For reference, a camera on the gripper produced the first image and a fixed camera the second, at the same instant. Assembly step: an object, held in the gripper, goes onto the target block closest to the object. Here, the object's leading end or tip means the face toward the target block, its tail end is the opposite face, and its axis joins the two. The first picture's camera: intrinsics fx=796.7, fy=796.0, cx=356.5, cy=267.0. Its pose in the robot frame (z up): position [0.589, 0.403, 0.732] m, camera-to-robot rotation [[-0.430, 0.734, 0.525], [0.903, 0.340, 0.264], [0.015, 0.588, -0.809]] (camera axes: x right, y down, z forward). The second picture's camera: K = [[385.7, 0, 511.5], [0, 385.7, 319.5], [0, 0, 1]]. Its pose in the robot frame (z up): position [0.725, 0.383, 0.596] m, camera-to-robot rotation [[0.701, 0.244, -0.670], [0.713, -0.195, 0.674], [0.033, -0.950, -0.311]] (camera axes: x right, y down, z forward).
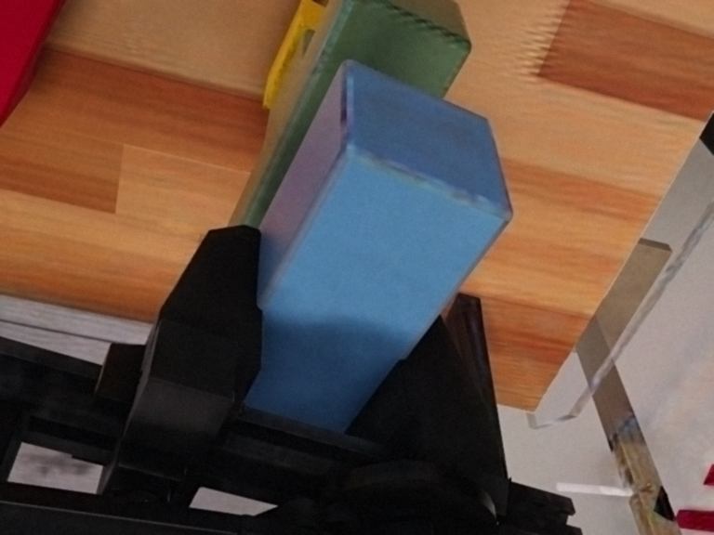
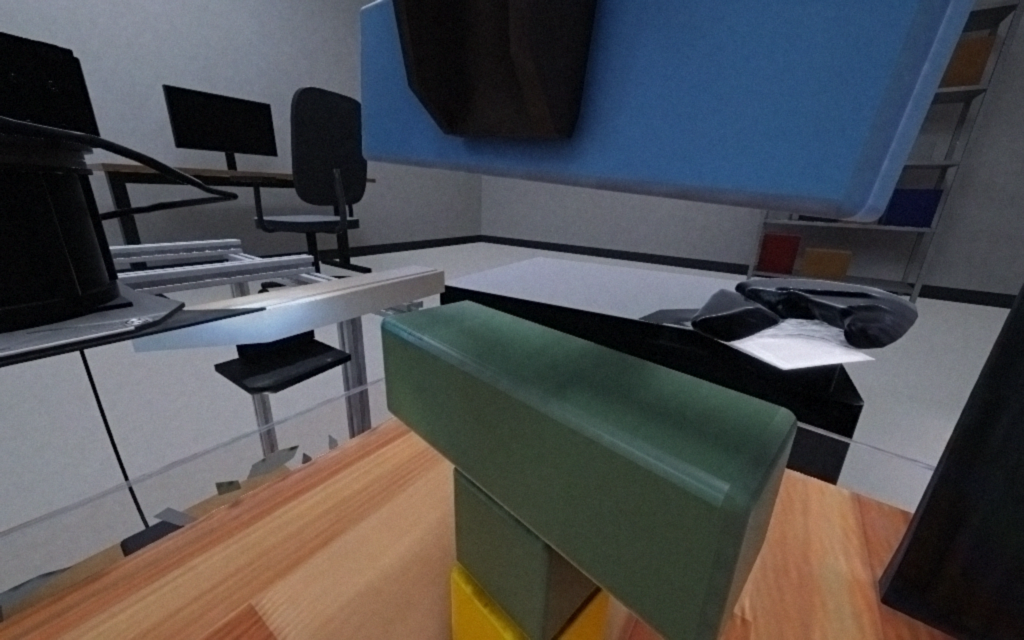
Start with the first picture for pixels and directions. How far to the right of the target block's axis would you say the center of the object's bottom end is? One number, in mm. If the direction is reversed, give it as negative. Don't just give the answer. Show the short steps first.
Leading end at [318, 262], target block at [329, 180]
Gap along the axis ≈ 33.3 mm
Pushed straight on, it lands at [321, 181]
Its miss has a component of 8.5 px to the left
Scale that way ≈ 4.17 px/mm
Offset = 8.5 / 4.17 = 2.0 mm
=> -2.0
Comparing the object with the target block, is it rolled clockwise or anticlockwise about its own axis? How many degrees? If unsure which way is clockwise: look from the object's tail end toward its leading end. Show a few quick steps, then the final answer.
Across its leading end, its midline runs from [251, 239] to [381, 284]
Matched to the target block, that would run from [251, 239] to [381, 284]
So it's rolled about 0°
=> 0°
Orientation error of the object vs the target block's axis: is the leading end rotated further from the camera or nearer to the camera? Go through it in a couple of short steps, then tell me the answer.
Leading end at [318, 262]
20 mm back along its center line: [315, 331]
If it were straight, that would be at [315, 324]
The difference has a component of 7.2 px further from the camera
At about 4.08 px/mm, that's 7.2 / 4.08 = 1.8 mm
Its tail end leans asin(1.8 / 20) = 5° that way, so its leading end points nearer to the camera
=> Nearer
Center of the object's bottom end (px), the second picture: [549, 183]
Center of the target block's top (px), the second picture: [540, 351]
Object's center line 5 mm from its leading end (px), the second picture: [553, 153]
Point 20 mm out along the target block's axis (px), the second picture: [546, 256]
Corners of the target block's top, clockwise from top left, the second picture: [376, 316], [467, 297], [802, 408], [746, 504]
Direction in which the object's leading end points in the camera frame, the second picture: [-0.11, 0.93, 0.34]
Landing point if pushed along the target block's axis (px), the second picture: [539, 355]
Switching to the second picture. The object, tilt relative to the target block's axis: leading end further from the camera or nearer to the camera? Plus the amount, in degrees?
2° further
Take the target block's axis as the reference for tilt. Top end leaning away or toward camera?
toward
